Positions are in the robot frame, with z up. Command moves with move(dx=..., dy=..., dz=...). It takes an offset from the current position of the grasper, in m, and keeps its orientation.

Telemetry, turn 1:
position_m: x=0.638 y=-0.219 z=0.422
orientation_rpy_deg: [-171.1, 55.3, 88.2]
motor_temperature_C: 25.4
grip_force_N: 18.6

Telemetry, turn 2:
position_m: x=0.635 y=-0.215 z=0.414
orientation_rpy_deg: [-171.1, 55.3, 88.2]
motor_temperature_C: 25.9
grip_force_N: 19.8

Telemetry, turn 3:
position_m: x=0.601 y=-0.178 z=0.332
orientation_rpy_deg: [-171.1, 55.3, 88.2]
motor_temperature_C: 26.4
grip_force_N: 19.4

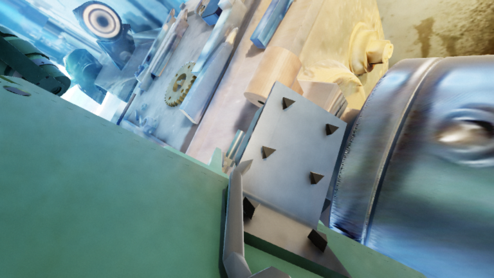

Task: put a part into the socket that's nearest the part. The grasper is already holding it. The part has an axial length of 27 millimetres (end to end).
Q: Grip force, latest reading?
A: 19.4 N
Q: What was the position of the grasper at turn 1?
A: x=0.638 y=-0.219 z=0.422
